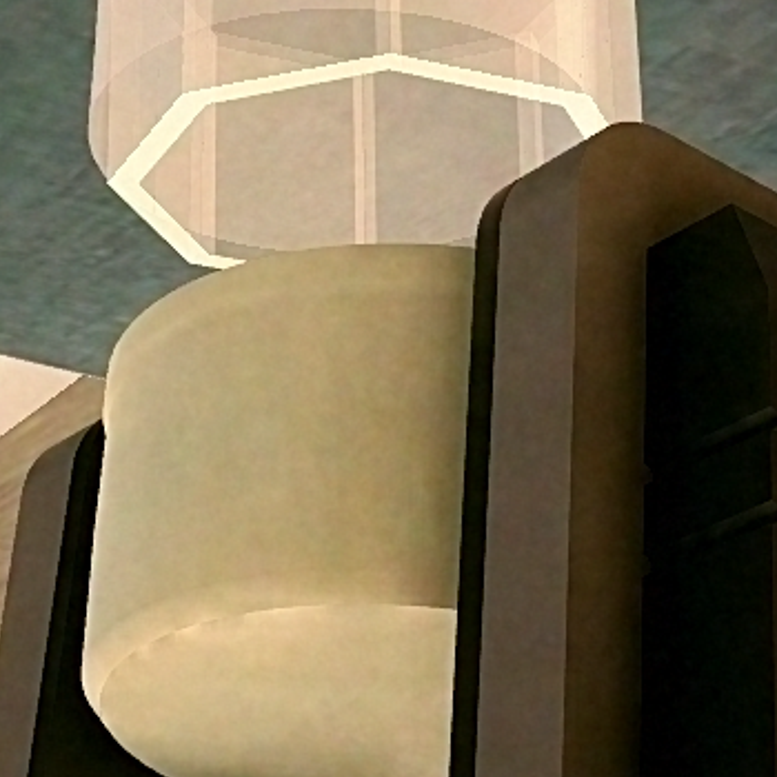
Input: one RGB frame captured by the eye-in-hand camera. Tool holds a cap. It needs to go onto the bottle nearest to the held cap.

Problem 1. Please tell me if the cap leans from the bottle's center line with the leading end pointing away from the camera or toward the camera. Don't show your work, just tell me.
Away

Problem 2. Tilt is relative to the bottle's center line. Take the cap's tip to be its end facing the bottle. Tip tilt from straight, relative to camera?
7° away from the camera.

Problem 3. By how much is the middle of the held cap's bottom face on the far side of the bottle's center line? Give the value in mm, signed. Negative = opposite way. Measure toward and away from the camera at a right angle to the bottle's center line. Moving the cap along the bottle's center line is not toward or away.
7

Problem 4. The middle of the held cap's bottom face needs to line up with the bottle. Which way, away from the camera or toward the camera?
Toward

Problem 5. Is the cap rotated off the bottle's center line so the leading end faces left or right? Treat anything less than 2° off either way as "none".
Right

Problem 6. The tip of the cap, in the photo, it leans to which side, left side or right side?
right
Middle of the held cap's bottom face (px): [423, 409]
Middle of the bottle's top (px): [377, 185]
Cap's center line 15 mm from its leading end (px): [407, 690]
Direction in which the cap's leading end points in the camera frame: [0.08, -0.86, 0.50]
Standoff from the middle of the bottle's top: 9 mm
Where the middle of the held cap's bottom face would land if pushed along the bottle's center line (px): [419, 243]
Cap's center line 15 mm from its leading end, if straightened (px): [430, 703]
